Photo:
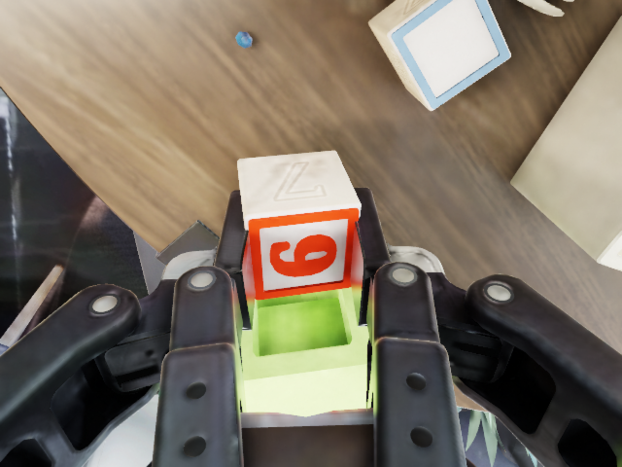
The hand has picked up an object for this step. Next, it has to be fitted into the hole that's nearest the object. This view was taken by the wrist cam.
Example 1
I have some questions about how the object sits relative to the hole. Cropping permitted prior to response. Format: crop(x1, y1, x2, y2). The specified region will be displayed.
crop(180, 100, 490, 410)
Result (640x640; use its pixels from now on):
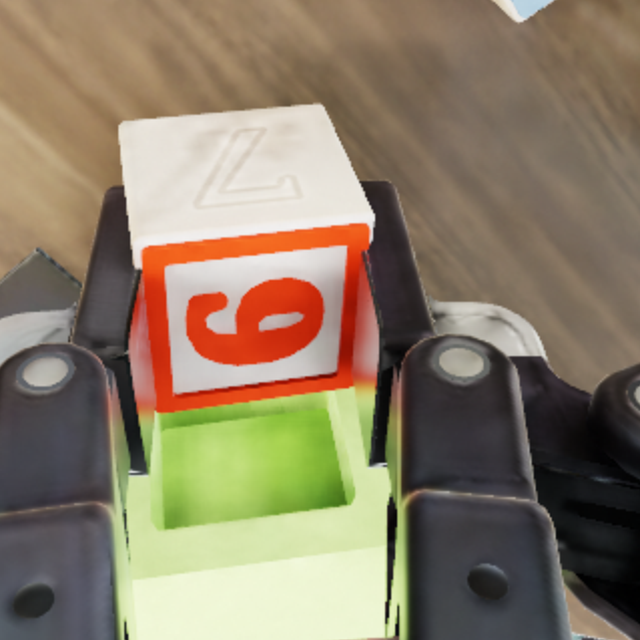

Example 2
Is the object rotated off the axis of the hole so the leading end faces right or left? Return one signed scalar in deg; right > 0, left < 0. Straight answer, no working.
-4

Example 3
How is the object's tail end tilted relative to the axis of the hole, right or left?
right

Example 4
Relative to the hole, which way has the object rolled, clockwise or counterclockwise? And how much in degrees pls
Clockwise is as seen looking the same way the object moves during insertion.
4 degrees counterclockwise

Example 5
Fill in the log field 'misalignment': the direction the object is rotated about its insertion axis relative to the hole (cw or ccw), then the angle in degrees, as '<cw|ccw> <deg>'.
ccw 4

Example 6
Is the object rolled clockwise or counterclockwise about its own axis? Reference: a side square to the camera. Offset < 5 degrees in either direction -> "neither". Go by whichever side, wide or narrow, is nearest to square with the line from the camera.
counterclockwise

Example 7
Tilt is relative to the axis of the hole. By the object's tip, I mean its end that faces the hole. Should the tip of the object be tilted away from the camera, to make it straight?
Yes

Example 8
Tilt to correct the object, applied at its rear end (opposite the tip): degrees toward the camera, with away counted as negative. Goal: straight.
4°

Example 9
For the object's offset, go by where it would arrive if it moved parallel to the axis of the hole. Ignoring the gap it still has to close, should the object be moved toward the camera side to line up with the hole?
Yes

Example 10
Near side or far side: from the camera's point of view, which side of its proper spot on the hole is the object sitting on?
Far side
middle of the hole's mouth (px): [245, 434]
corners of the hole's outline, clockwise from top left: [147, 374], [326, 351], [358, 504], [151, 532]
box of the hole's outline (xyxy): [147, 351, 358, 532]
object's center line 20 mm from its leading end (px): [237, 227]
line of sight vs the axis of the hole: 37 degrees
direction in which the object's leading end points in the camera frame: [0.00, 0.78, 0.63]
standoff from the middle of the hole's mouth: 18.7 mm
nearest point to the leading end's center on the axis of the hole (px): [235, 357]
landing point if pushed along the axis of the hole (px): [249, 410]
